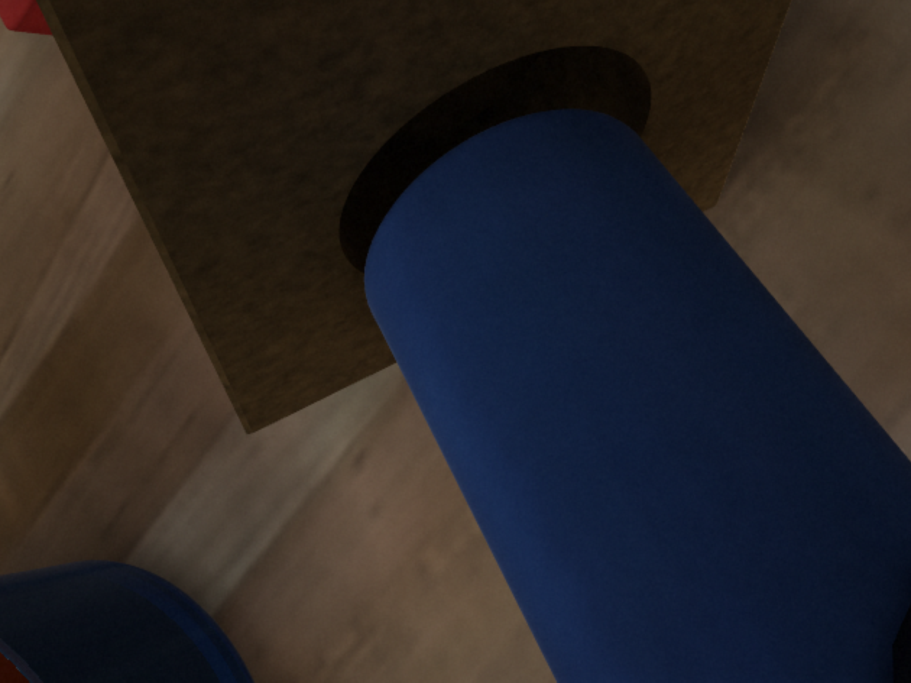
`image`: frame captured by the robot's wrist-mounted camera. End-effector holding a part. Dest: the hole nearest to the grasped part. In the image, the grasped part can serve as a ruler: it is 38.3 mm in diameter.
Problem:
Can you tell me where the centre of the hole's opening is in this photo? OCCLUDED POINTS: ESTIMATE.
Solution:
(507,172)

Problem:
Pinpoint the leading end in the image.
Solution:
(514,227)

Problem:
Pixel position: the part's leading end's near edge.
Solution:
(455,140)

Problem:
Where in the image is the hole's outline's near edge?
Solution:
(455,87)

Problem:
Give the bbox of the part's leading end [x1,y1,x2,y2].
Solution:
[360, 104, 646, 337]

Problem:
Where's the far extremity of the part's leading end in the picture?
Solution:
(559,295)

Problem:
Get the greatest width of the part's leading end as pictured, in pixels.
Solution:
317 px

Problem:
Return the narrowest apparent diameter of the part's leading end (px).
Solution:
187 px

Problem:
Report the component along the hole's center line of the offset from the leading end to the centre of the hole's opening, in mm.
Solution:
7.2 mm

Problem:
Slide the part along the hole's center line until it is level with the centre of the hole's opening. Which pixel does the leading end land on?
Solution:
(487,184)

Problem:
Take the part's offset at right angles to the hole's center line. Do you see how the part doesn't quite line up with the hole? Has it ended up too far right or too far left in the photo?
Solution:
It's ended up too far left.

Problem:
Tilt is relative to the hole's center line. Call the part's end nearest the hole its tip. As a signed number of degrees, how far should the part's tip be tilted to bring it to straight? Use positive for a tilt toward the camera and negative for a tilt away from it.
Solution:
+10°
